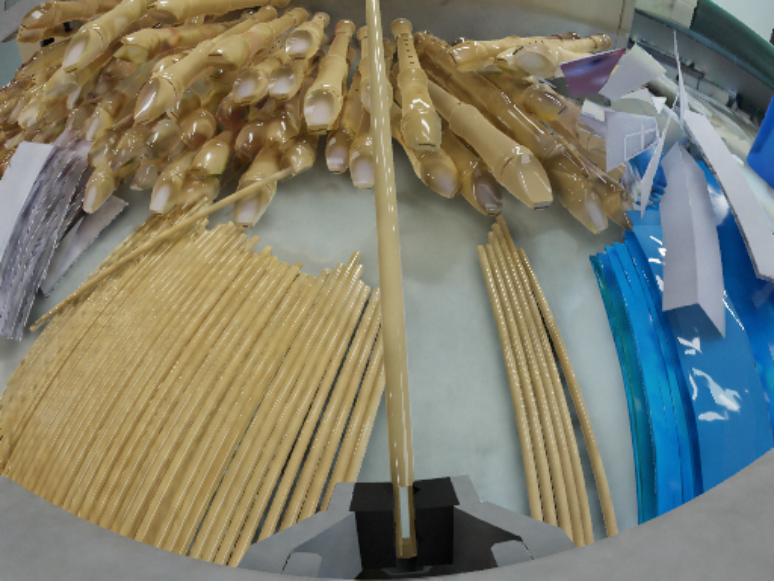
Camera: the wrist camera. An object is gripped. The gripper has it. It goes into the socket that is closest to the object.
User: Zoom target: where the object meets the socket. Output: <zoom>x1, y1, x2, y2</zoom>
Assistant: <zoom>340, 421, 500, 581</zoom>
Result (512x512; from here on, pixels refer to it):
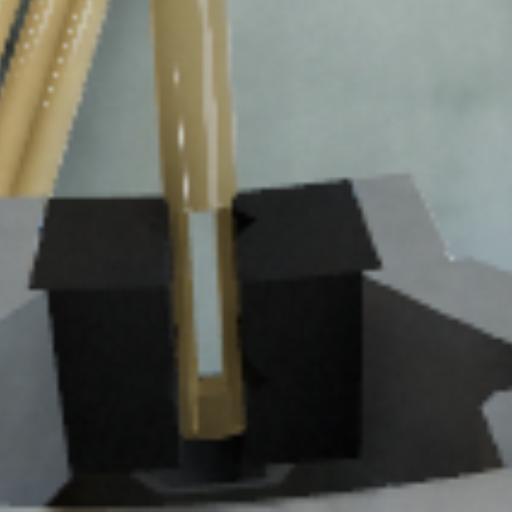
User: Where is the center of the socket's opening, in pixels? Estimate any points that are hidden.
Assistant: (208, 453)
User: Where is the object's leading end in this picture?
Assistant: (213, 429)
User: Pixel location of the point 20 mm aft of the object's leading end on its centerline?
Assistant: (201, 222)
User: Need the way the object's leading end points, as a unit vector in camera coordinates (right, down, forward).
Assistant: [0.06, 0.97, -0.23]
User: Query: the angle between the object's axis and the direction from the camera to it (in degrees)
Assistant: 59
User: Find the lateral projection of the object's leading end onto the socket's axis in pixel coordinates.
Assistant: (210, 417)
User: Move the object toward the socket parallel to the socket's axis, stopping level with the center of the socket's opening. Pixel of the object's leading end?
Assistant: (211, 465)
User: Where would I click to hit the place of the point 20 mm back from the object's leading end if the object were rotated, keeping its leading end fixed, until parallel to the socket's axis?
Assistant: (222, 227)
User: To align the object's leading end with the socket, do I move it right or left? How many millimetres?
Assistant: 0.3 mm left
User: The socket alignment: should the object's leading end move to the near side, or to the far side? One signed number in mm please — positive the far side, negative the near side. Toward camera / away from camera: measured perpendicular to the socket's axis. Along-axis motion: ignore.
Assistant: 1.9
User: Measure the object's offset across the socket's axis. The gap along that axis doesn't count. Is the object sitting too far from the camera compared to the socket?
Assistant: No
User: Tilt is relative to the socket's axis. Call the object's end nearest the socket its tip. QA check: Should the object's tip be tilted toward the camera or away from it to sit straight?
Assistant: The tip should be tilted 4° away from the camera.
